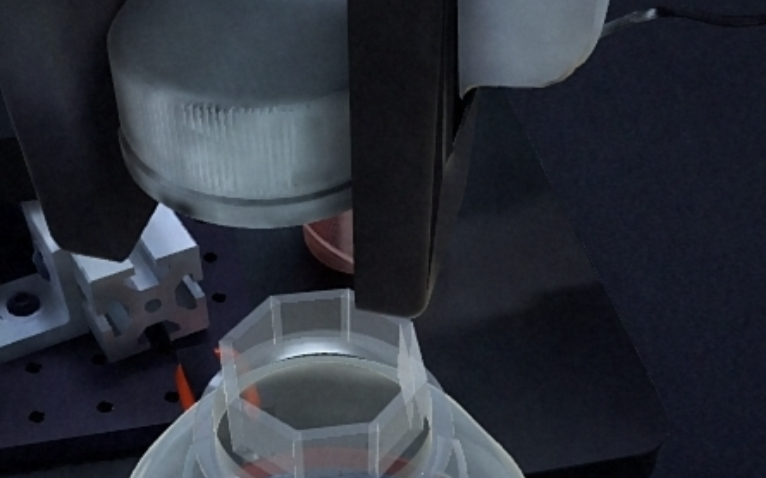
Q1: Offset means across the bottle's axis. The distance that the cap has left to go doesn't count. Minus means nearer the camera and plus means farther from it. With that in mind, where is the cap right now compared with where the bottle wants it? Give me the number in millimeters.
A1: +13.2 mm

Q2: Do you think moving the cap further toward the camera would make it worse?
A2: No

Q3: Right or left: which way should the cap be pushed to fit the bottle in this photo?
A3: It should be pushed to the right.

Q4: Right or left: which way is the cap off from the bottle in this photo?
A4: It's off to the left.
